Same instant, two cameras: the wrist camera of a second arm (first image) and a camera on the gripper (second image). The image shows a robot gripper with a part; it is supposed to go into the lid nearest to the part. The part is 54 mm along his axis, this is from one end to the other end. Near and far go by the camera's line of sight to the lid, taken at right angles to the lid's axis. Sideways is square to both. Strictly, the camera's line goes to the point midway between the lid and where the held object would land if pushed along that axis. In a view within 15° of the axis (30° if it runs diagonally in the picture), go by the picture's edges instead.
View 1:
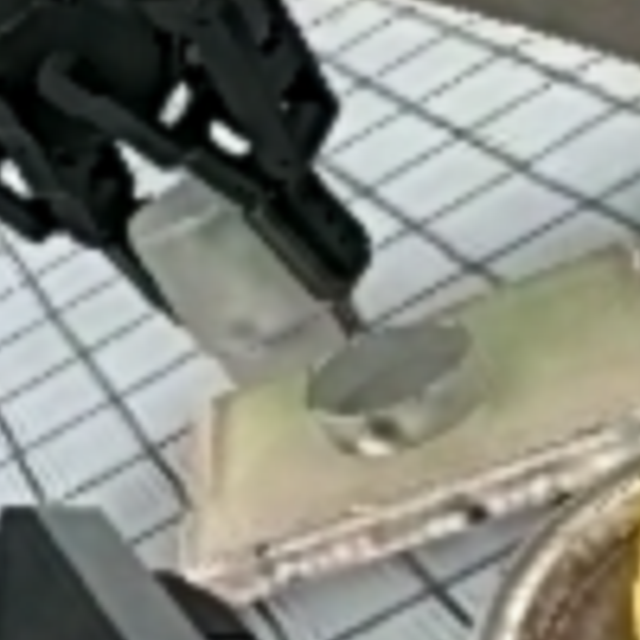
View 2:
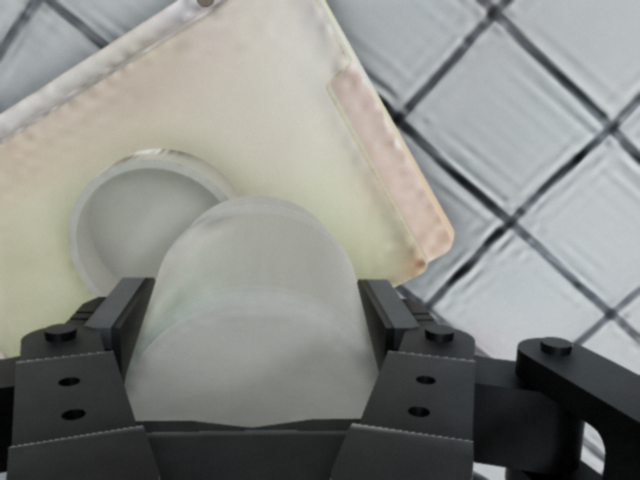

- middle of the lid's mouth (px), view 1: x=385, y=368
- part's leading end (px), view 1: x=295, y=346
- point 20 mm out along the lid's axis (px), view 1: x=349, y=310
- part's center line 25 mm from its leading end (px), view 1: x=250, y=274
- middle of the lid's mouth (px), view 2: x=157, y=246
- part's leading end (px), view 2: x=258, y=271
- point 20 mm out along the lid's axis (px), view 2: x=137, y=277
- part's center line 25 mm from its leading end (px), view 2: x=256, y=324
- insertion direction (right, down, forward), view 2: [-0.01, -0.36, 0.93]
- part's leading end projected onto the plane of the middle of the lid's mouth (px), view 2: x=260, y=260
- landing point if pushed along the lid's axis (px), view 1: x=308, y=367
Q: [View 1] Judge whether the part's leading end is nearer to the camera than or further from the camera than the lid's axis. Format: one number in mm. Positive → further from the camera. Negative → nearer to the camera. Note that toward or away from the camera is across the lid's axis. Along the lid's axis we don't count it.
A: 21.2
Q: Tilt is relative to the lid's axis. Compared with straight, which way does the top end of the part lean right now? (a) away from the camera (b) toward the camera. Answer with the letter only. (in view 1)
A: a
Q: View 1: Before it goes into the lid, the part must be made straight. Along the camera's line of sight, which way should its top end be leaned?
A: Toward the camera
